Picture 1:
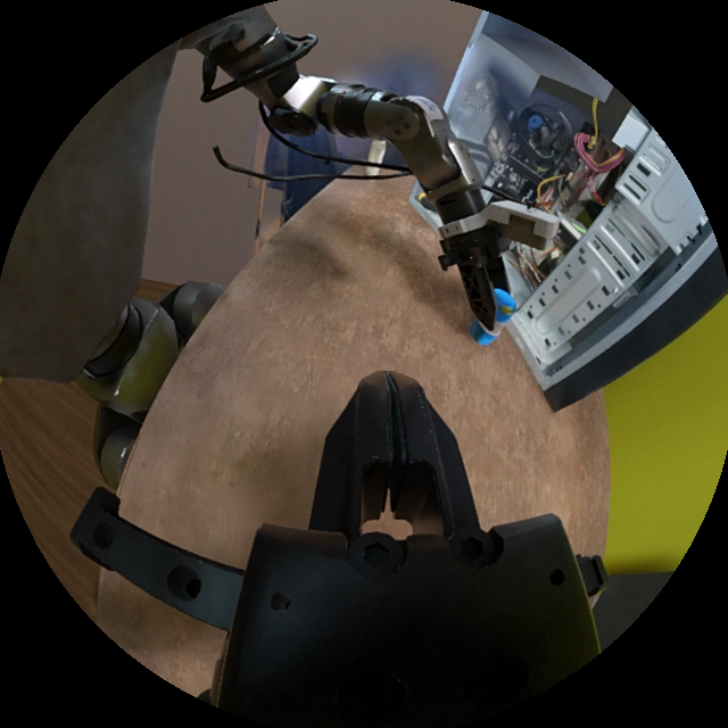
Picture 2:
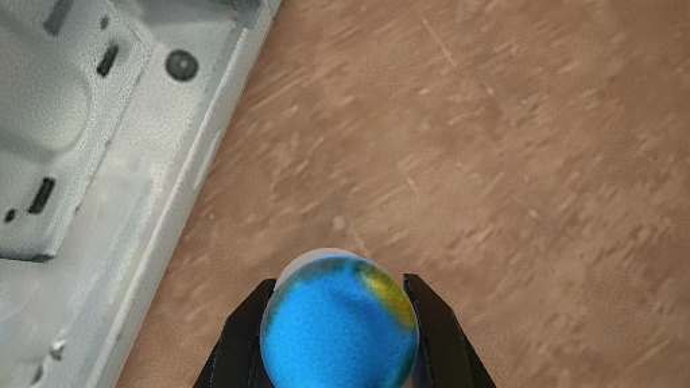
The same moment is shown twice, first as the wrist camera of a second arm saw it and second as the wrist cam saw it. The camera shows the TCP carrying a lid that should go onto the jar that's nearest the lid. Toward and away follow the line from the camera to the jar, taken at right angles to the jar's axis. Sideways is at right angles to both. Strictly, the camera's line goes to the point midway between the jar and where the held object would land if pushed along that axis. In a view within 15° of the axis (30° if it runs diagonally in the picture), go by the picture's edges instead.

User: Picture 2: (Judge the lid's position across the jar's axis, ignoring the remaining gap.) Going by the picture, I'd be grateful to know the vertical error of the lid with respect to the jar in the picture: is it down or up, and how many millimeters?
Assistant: Down, 4.2 mm
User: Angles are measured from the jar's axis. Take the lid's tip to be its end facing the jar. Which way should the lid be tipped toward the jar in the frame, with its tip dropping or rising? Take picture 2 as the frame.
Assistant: dropping
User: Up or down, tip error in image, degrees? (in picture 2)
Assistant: Up 7°
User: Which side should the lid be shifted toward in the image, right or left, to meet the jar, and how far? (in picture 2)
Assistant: Left, 4.0 mm
